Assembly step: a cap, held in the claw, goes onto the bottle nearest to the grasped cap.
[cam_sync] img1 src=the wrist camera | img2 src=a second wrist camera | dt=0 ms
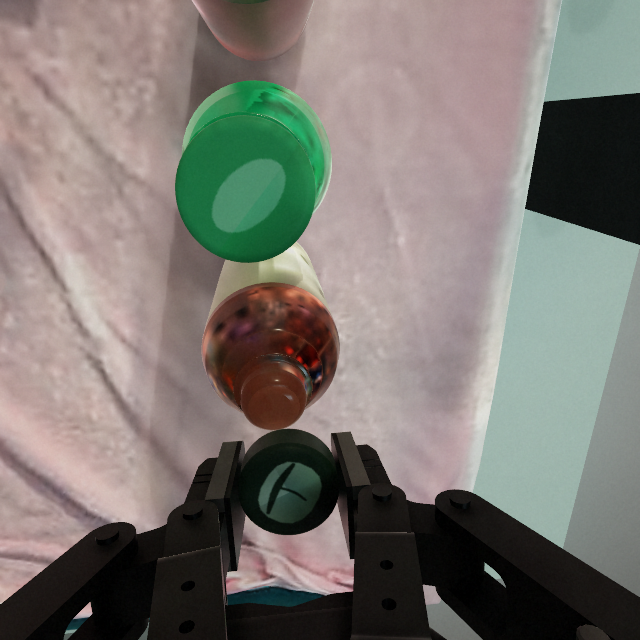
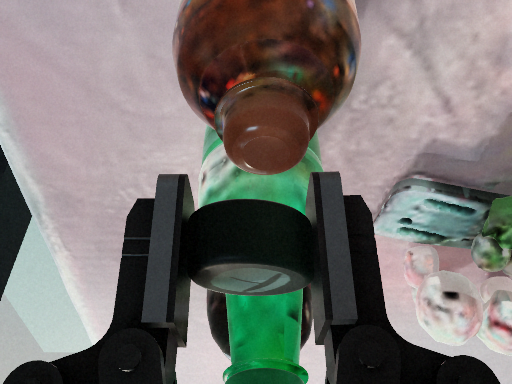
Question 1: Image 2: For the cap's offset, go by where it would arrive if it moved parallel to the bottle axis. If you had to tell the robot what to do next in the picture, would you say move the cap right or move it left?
I'd say move it right.
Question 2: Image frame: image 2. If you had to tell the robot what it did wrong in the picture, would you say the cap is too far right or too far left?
I'd say it's too far left.
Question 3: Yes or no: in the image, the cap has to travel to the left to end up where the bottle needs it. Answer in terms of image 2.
No
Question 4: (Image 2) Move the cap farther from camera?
Yes
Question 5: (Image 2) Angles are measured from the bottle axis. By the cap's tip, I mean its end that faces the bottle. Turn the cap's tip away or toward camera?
away
